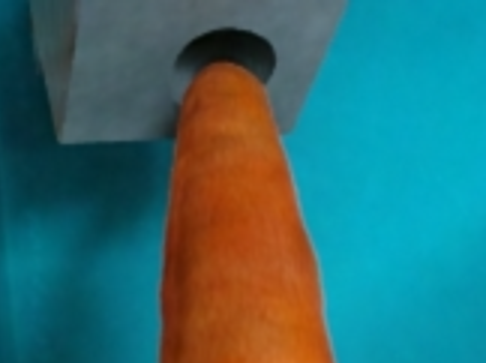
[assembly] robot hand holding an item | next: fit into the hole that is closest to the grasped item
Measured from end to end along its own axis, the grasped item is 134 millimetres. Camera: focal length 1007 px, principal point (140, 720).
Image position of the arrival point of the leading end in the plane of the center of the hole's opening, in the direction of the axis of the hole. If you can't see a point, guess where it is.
(218, 56)

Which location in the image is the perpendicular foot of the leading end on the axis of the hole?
(226, 85)

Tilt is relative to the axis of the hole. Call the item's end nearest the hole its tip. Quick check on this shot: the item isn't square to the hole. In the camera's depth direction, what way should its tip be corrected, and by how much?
Toward the camera, 2°

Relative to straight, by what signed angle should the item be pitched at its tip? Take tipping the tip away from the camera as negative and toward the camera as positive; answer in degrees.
+2°

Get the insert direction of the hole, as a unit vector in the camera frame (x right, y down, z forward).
[-0.20, -0.97, 0.15]

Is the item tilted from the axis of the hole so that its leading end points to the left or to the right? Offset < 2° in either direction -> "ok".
Right

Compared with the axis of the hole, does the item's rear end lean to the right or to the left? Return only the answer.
Left

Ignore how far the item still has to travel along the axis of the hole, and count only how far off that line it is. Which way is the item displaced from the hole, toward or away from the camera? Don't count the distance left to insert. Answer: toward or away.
toward

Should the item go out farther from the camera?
Yes

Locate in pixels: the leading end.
(221, 71)

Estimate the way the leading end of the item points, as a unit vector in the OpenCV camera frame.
[-0.04, -0.99, 0.16]

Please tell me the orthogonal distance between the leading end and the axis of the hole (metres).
0.002
